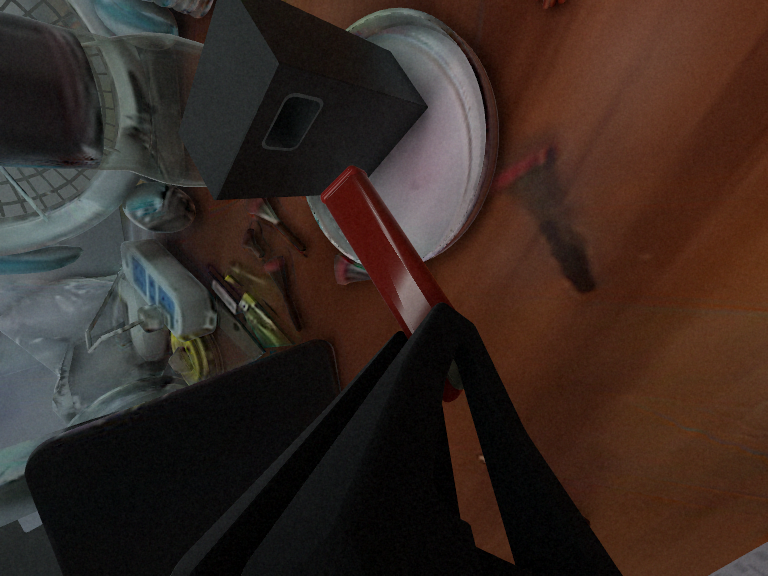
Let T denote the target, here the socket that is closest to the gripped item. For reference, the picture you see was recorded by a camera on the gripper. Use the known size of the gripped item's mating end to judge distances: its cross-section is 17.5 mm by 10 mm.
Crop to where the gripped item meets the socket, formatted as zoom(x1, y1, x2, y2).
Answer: zoom(180, 0, 500, 320)
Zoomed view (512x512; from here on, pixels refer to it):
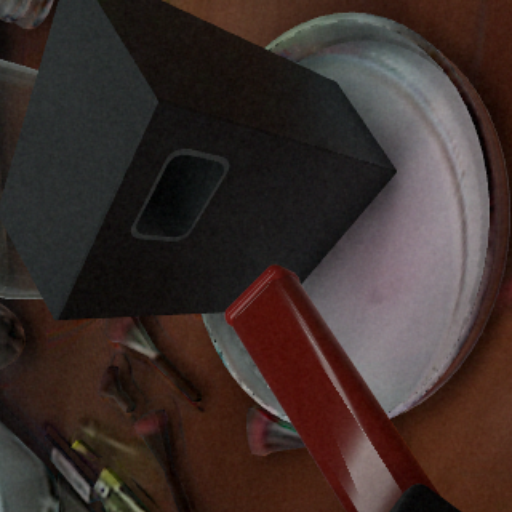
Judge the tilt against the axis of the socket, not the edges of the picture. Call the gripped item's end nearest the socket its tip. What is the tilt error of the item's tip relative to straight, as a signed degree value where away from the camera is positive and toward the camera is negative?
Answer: +3.3°
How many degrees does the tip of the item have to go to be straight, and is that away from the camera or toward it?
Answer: 3.3°, toward the camera
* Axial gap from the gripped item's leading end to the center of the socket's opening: 26 mm
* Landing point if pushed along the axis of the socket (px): [201, 200]
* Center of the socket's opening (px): [179, 199]
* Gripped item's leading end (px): [256, 290]
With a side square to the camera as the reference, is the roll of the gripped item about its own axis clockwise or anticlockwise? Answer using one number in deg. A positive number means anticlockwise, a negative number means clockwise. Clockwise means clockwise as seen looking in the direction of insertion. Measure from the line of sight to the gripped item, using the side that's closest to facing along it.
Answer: 20.5
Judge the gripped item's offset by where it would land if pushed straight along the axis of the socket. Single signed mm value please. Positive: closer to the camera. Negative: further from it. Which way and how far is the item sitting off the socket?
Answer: -4
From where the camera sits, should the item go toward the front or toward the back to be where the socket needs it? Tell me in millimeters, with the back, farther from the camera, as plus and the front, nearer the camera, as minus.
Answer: -4 mm
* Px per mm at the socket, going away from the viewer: 3.1
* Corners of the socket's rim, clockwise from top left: [174, 151], [228, 164], [184, 238], [131, 233]
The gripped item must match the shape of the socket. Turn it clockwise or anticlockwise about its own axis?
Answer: Anticlockwise
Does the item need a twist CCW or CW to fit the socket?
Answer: It needs a 16.3° twist CCW.
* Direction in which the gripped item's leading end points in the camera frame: [-0.52, -0.83, 0.20]
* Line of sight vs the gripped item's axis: 60.2 degrees
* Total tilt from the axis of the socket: 3.5 degrees
